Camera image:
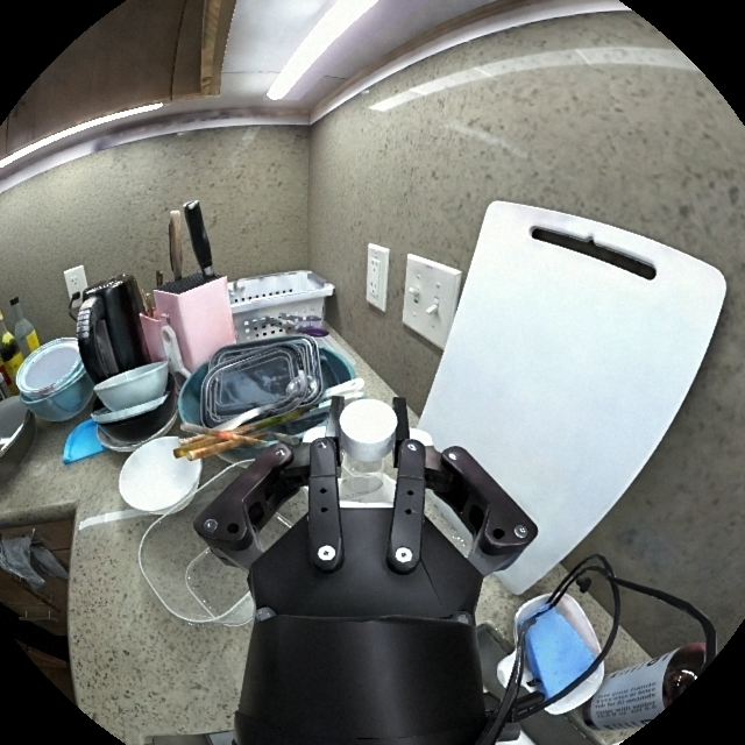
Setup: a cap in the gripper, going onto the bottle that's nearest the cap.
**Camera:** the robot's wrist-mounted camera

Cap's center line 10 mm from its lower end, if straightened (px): (368, 425)
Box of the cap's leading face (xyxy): [340, 417, 394, 461]

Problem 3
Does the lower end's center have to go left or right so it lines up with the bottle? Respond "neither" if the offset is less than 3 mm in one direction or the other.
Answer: neither
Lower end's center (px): (367, 438)
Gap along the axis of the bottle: 11 mm

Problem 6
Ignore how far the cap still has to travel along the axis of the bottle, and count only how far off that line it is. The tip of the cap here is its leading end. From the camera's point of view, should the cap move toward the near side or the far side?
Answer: Toward the near side.

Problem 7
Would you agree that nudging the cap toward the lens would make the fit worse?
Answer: No
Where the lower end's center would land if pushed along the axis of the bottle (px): (367, 451)
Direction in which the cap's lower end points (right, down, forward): [-0.03, 0.74, 0.67]

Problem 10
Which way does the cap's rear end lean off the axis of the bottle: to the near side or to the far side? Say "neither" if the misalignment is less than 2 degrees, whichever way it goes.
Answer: Near side
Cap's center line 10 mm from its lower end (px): (368, 427)
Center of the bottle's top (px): (363, 461)
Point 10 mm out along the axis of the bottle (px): (363, 449)
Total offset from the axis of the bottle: 8 mm
